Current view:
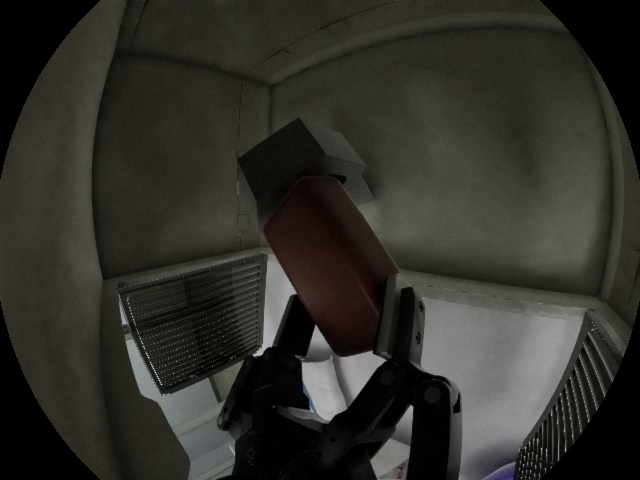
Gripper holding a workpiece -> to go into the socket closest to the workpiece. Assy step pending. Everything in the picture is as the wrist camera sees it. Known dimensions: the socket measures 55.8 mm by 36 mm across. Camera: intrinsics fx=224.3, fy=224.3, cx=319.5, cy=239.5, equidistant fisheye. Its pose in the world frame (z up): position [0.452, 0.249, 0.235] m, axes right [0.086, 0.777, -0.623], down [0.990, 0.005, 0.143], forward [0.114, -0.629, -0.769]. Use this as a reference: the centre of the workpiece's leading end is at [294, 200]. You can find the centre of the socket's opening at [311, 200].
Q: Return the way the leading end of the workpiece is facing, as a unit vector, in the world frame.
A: [-0.84, -0.53, 0.05]
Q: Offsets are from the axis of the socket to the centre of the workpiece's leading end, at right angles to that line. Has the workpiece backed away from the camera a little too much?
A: No
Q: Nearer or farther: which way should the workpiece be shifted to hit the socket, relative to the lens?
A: Farther
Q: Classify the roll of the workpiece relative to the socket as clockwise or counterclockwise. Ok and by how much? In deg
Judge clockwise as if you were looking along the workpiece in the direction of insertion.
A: Counterclockwise, 2.7 degrees
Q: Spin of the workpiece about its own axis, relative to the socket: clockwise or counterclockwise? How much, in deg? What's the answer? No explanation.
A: Counterclockwise, 2.7 degrees
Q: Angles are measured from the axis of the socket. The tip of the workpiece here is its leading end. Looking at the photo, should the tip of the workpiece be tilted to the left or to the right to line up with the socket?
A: To the right.
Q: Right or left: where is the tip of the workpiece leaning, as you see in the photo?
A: left
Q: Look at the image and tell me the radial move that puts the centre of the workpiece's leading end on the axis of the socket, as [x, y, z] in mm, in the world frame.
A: [1.9, -3.1, -21.0]
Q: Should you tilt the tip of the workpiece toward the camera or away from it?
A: away
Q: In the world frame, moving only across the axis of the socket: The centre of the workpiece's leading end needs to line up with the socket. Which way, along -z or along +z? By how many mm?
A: -z, 21.0 mm
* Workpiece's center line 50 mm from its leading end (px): [337, 268]
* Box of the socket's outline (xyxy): [272, 172, 350, 224]
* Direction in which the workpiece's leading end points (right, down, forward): [-0.52, -0.83, 0.20]
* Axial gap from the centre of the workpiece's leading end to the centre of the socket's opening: 2.8 mm
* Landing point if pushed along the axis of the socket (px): [292, 197]
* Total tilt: 2.9 degrees
